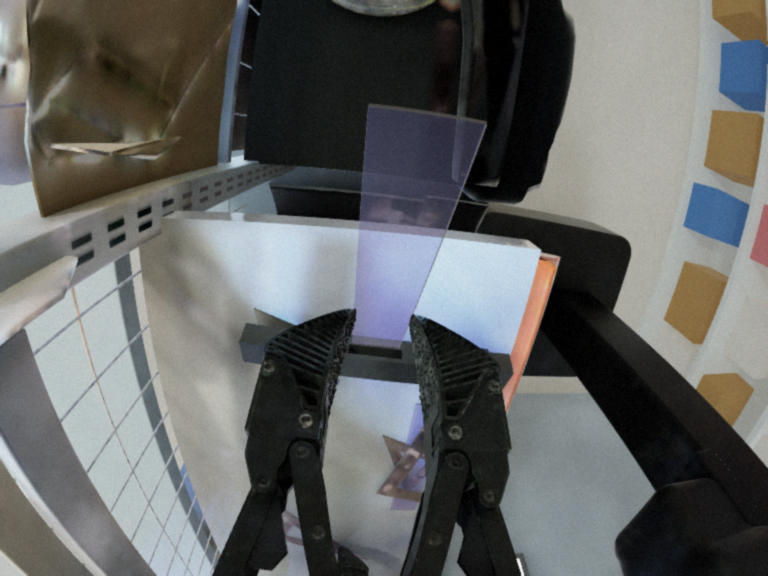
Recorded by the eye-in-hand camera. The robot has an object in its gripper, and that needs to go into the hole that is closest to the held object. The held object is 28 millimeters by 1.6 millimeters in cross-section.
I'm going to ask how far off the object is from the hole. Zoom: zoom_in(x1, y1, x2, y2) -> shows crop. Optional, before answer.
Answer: zoom_in(260, 160, 490, 390)
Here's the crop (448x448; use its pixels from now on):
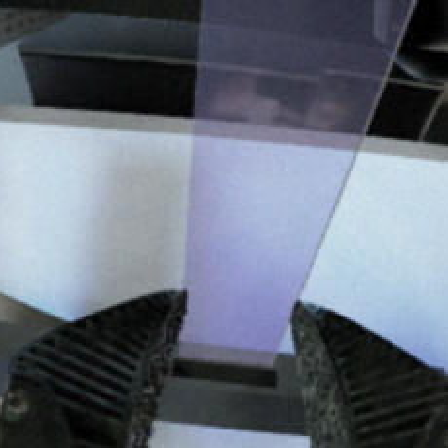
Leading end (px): (225, 361)
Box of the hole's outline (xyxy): [171, 358, 276, 387]
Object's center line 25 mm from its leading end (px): (232, 331)
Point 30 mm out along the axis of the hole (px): (237, 310)
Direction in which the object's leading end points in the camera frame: [-0.10, 0.47, 0.88]
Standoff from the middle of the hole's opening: 8.1 mm
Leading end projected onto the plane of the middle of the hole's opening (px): (222, 377)
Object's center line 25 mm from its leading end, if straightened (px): (236, 306)
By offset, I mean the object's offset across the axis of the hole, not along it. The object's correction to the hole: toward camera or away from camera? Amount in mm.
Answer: Away from camera, 1.6 mm.
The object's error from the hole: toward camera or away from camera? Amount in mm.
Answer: Toward camera, 1.6 mm.
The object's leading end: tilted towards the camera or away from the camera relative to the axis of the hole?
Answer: Away
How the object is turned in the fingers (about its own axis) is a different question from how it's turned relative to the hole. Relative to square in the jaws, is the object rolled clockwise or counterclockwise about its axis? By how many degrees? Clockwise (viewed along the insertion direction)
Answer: 0°
